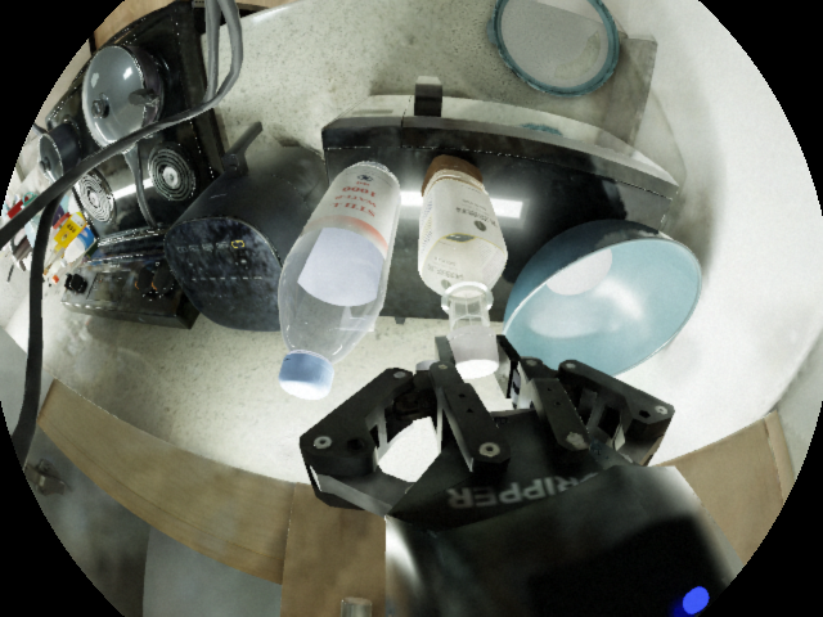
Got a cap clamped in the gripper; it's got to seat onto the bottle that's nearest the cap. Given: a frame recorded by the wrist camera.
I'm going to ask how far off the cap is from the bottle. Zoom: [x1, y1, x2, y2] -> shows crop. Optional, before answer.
[400, 290, 530, 420]
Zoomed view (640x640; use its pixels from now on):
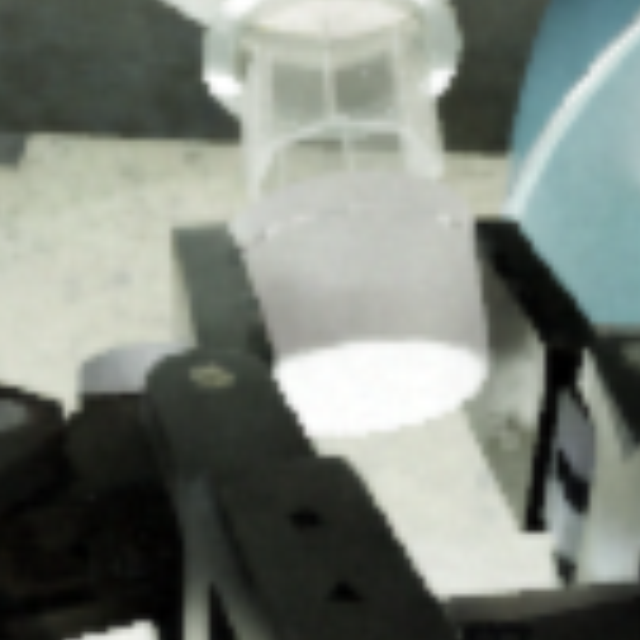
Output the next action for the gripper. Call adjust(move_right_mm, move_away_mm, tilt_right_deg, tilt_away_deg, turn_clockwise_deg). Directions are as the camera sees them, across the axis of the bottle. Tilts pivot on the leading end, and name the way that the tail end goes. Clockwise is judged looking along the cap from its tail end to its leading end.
adjust(0.2, -1.9, -2, -6, 0)
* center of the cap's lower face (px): [347, 234]
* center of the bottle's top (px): [344, 180]
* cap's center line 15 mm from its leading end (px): [361, 350]
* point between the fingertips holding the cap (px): [340, 298]
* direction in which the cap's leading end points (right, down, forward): [0.00, -0.82, 0.58]
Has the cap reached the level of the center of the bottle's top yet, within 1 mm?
no
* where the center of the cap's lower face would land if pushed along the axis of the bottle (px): [343, 190]
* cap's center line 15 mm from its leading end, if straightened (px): [356, 344]
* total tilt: 7 deg
